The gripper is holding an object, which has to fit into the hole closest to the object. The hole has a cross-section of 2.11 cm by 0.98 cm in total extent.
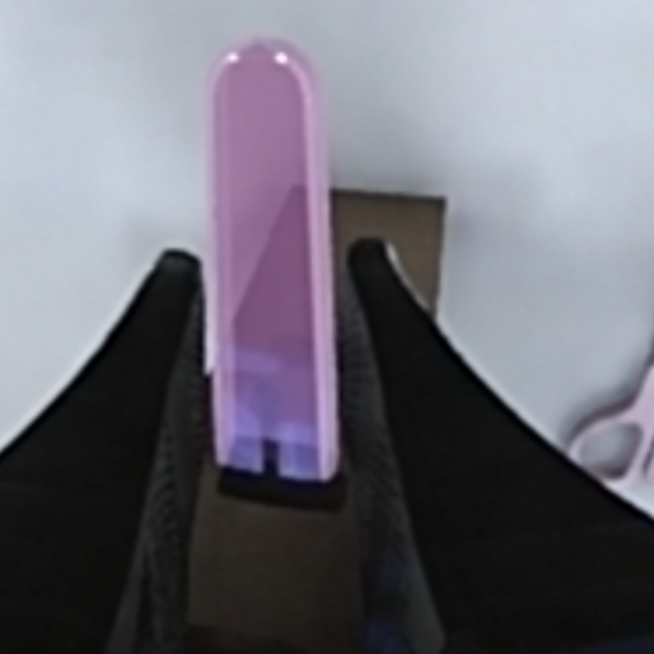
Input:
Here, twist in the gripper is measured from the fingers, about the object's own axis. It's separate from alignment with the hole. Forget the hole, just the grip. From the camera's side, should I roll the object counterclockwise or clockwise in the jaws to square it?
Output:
counterclockwise
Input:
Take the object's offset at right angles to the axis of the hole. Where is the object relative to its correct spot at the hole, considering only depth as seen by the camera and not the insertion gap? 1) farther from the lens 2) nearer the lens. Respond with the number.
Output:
1
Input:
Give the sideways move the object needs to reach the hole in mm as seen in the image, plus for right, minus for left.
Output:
+0.9 mm
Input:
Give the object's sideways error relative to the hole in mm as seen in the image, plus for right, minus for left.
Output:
-0.9 mm
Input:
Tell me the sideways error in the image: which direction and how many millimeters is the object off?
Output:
Left, 0.9 mm
